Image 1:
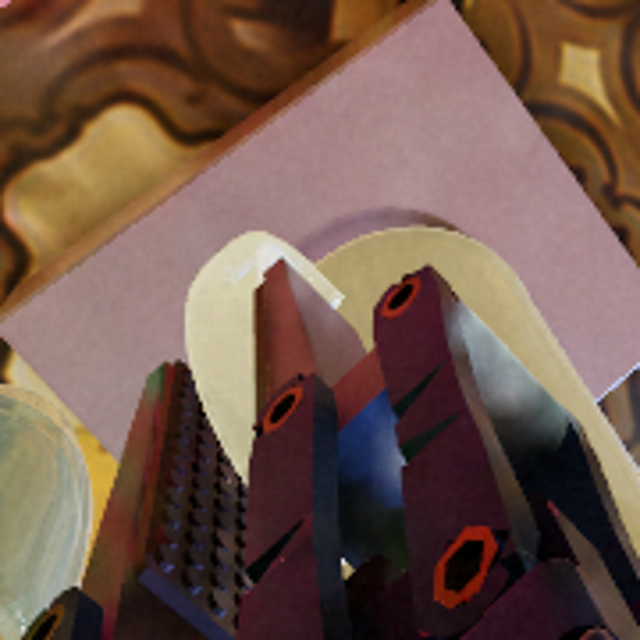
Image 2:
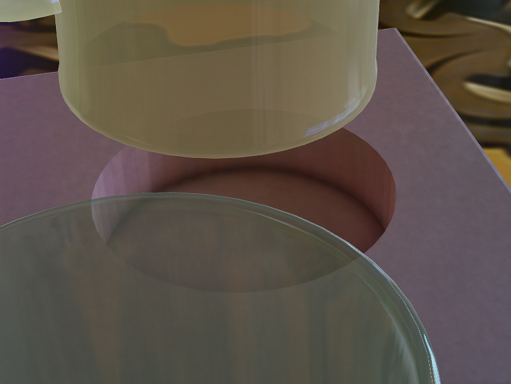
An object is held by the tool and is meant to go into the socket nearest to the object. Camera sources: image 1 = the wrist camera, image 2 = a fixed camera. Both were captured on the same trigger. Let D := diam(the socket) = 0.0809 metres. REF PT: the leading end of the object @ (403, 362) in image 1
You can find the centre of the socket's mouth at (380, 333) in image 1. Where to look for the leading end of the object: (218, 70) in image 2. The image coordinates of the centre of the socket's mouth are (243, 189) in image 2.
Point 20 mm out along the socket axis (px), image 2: (240, 126)
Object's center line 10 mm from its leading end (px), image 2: (218, 35)
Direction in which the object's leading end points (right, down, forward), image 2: [-0.01, 0.80, 0.60]
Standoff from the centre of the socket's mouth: 33.5 mm
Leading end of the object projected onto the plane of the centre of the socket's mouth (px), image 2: (225, 179)
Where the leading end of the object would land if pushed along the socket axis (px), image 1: (387, 313)
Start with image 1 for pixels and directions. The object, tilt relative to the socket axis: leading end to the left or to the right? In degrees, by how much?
0°
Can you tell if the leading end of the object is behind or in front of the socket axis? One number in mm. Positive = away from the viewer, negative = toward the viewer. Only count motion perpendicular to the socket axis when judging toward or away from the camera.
-5.5
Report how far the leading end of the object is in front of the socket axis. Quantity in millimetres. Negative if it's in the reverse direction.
5.5
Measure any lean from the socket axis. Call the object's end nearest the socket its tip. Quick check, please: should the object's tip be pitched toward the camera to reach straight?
No
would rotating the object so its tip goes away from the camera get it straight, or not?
yes
